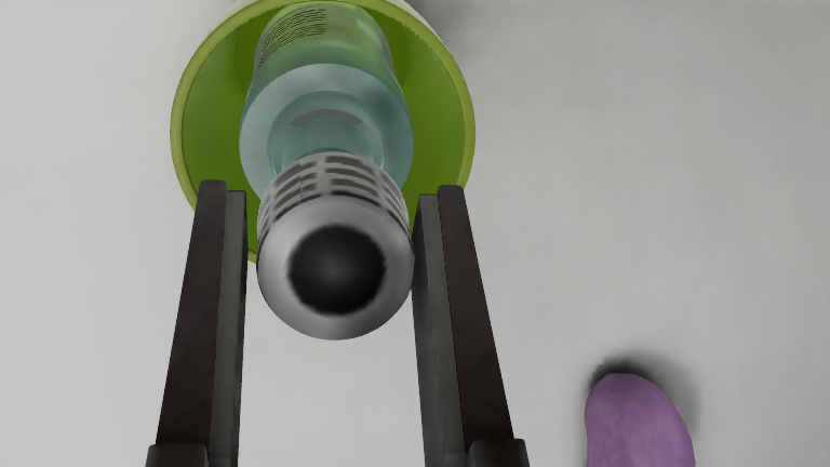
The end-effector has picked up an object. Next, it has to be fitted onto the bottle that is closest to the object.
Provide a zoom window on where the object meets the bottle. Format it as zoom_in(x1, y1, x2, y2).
zoom_in(210, 90, 450, 330)
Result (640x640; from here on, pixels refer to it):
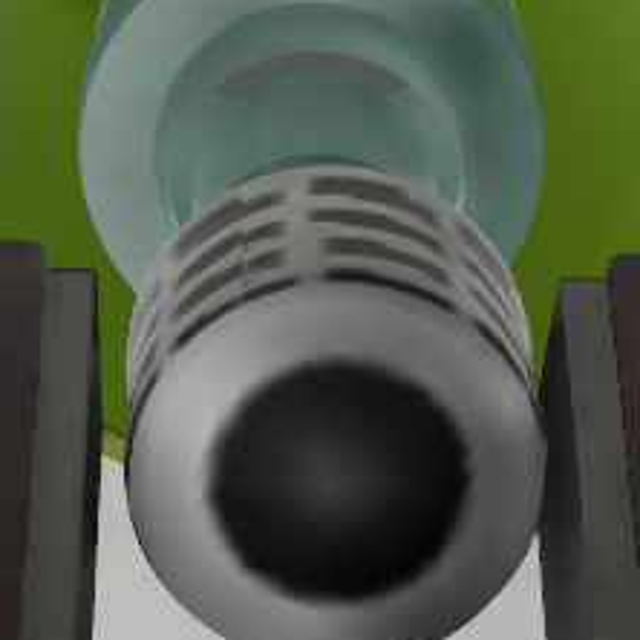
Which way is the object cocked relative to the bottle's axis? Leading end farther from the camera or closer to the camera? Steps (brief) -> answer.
Leading end at (330, 360)
20 mm back along its center line: (338, 463)
If it were straight, that would be at (338, 486)
The difference has a component of 22.0 px closer to the camera
At about 14.8 px/mm, that's 22.0 / 14.8 = 1.5 mm
Its rear end leans asin(1.5 / 20) = 4° that way, so its leading end points farther from the camera
=> Farther
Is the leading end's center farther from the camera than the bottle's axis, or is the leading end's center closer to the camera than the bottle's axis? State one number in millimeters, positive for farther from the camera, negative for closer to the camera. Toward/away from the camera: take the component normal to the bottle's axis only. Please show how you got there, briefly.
Leading end at (330, 360), bottle at (319, 279)
Gap along the axis ≈ 20.6 mm
Pushed straight on, it lands at (323, 255)
Its miss has a component of 24.2 px closer to the camera
Scale that way ≈ 12.35 px/mm
Offset = 24.2 / 12.35 = 2.0 mm
=> -2.0
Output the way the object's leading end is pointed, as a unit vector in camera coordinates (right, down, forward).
[-0.10, -0.32, 0.94]
